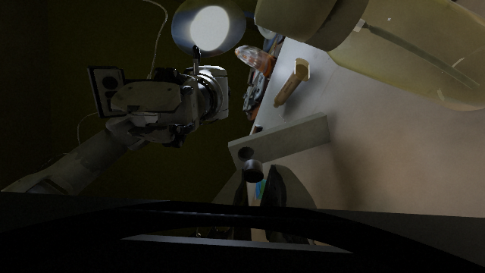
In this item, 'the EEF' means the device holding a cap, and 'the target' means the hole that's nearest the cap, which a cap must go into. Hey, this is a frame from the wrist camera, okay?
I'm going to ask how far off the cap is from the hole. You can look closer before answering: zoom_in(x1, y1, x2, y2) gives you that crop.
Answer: zoom_in(200, 110, 300, 210)
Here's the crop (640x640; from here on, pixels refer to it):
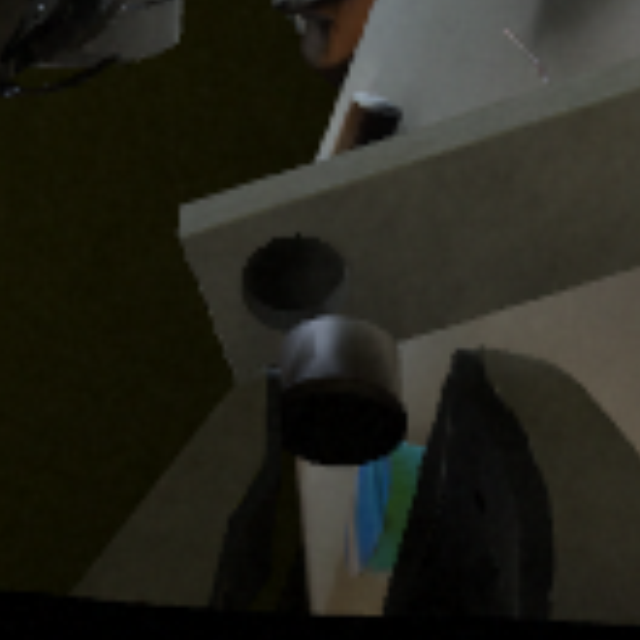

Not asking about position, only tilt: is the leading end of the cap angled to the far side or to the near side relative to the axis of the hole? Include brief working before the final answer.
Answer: If it were straight, the cap would be seen about 31° from end-on
It's seen about 53° from end-on
Its rear end leans 53 - 31 = 22° to the far side, so its leading end points to the near side
Final answer: Near side

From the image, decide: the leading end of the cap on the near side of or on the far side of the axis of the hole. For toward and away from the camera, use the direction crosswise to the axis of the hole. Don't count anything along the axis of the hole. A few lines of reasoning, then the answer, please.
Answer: Leading end at (339, 354), hole at (295, 284)
Gap along the axis ≈ 27.6 mm
Pushed straight in, it lands at (319, 255)
Its miss has a component of 24.5 px to the near side
Scale that way ≈ 6.17 px/mm
Offset = 24.5 / 6.17 = 4.0 mm
Final answer: Near side

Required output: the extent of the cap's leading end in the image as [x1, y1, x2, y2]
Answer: [279, 316, 400, 390]

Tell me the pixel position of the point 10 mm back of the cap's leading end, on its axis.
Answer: (337, 423)

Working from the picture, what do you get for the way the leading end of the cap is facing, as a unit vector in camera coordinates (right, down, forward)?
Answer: [0.07, -0.70, 0.71]

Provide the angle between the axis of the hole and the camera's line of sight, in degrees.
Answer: 28°
